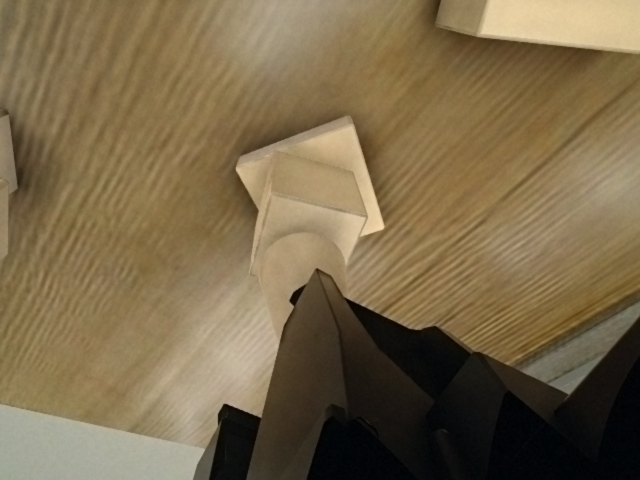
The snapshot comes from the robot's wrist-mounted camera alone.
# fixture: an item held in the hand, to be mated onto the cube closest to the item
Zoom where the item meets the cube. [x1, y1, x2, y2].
[160, 120, 410, 370]
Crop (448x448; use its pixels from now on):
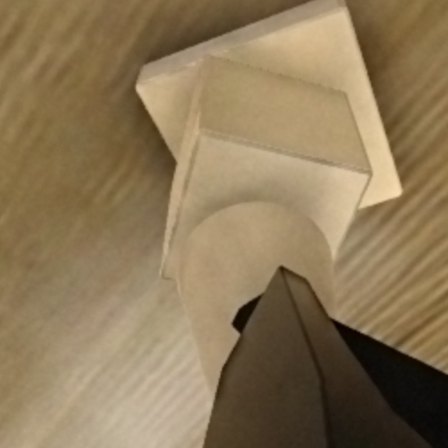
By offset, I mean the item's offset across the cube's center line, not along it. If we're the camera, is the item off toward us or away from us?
away from us
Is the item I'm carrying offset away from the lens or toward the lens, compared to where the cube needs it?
It's offset away from the lens.
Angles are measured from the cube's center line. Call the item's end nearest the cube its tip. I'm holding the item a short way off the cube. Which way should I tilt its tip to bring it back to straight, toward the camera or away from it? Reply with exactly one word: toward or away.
toward
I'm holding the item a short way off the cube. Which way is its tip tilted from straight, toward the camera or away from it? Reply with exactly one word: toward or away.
away
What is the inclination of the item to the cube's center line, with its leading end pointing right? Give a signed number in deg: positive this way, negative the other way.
-4
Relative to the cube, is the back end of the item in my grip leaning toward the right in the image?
Yes
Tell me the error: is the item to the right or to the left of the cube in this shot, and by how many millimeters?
To the left, 2 millimeters
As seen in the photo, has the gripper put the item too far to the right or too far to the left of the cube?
It has put it too far to the left.
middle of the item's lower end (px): [255, 271]
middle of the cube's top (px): [262, 228]
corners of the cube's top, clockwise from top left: [196, 129], [378, 172], [314, 307], [157, 280]
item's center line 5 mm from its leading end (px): [258, 288]
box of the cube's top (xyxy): [157, 129, 378, 307]
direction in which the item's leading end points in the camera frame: [-0.14, -0.42, 0.90]
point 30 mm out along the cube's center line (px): [272, 372]
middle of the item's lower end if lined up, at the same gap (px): [265, 266]
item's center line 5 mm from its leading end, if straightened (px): [256, 293]
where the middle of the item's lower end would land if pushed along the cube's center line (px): [253, 233]
